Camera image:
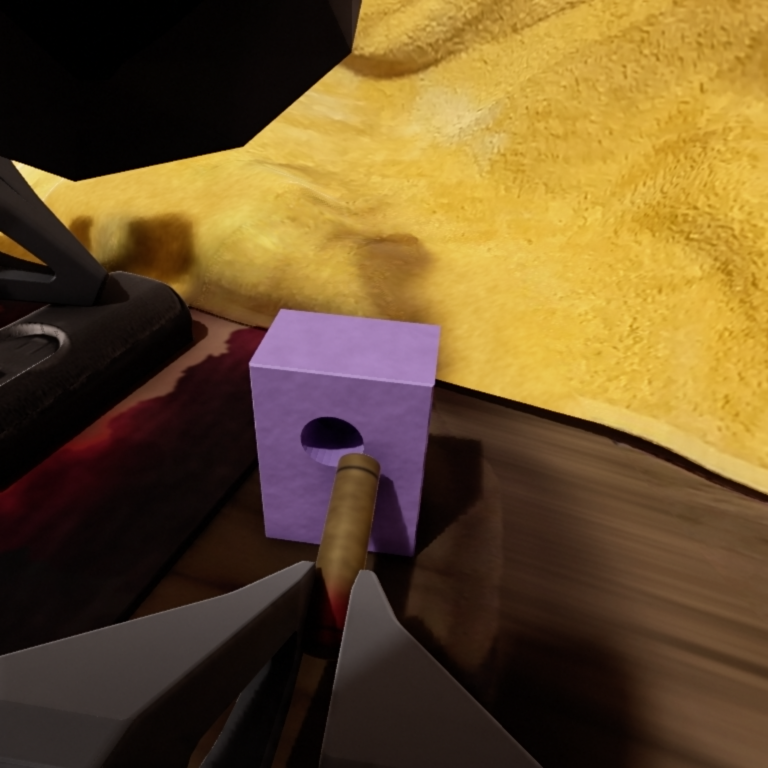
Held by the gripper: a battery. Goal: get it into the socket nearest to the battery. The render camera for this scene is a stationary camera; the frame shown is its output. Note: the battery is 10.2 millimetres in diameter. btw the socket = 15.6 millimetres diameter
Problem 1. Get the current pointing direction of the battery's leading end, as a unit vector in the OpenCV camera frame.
[0.13, -0.76, 0.64]
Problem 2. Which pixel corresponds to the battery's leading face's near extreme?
[364, 448]
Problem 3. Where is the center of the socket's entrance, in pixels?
[332, 442]
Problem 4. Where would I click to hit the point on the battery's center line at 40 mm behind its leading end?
[328, 630]
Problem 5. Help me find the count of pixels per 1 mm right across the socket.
4.1
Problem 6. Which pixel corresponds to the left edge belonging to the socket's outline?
[300, 433]
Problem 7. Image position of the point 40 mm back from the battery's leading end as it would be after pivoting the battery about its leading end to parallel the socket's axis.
[325, 604]
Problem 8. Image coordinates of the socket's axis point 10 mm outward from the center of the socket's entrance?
[323, 470]
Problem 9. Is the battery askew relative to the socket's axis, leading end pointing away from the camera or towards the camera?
towards
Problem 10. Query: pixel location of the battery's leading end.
[360, 459]
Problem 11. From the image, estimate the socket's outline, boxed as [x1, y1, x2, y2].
[300, 416, 363, 466]
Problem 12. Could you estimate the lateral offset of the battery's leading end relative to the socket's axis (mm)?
7.7 mm
